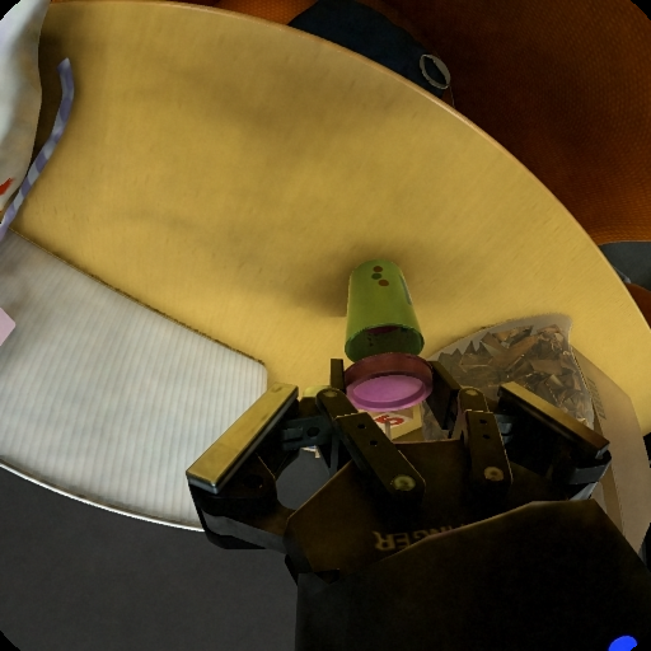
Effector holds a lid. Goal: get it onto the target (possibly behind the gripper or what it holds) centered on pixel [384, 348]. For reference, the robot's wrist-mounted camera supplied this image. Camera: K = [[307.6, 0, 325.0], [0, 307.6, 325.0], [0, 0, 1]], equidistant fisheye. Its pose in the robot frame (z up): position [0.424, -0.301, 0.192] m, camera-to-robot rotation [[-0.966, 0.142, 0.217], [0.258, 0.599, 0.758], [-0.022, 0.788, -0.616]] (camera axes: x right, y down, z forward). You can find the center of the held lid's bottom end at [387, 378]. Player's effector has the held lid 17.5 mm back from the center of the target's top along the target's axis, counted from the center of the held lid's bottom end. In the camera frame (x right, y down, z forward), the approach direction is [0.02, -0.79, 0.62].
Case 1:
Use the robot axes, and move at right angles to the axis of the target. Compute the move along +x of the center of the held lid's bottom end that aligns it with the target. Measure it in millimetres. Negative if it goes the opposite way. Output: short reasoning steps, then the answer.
Move right ≈ 0.2 mm, along [-1.00, 0.05, 0.00]
Move farther from the camera ≈ -2.1 mm, along [0.05, 1.00, 0.00]
x: 0.2 × -1.0 + -2.1 × 0.05 = -0.3 mm
Answer: -0.3
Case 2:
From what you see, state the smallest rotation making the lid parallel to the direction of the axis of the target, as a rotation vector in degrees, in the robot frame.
[-1, 1, 0]
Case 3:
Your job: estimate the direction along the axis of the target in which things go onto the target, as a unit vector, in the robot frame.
[0.00, 0.00, -1.00]
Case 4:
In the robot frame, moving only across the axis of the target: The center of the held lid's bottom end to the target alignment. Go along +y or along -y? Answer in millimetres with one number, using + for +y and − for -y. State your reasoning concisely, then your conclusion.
Move right ≈ 0.2 mm, along [-1.00, 0.05, 0.00]
Move farther from the camera ≈ -2.1 mm, along [0.05, 1.00, 0.00]
y: 0.2 × 0.05 + -2.1 × 1.0 = -2.1 mm
Answer: -2.1
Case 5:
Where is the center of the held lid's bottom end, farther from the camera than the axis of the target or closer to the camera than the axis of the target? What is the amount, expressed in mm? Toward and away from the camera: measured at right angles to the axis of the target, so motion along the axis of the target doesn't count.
farther, 2.1 mm
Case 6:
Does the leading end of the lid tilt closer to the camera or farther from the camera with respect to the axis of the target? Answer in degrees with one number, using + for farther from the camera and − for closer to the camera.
1
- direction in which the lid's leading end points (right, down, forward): [0.01, -0.77, 0.63]
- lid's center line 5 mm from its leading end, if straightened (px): [387, 386]
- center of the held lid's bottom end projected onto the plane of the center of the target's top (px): [384, 350]
